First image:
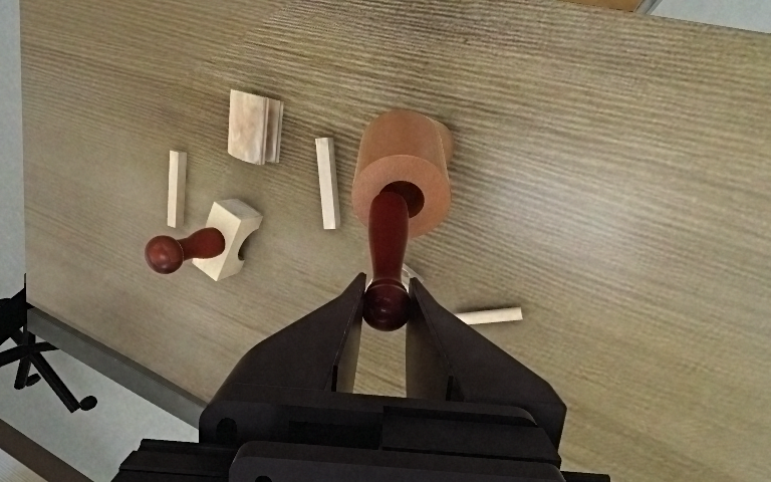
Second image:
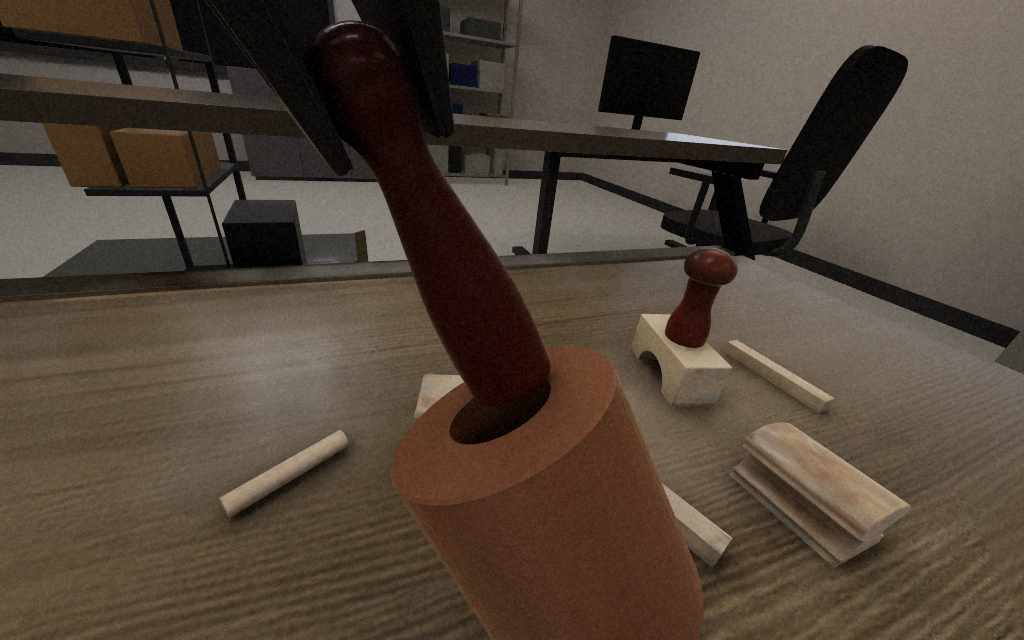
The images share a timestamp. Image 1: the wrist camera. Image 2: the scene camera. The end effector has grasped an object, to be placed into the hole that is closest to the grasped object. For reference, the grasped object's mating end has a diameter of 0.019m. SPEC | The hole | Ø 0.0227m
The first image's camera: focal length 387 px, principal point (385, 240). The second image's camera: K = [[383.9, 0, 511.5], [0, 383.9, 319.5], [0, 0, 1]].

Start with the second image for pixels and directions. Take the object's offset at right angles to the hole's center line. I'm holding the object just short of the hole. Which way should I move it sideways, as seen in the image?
Left.

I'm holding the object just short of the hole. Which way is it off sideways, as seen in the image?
Right.

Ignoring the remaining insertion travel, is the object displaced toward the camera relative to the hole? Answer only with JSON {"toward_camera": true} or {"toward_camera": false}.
{"toward_camera": false}

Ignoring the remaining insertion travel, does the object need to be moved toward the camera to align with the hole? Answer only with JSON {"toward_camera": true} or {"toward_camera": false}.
{"toward_camera": true}

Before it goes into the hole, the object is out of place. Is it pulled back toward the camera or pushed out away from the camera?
Pushed out
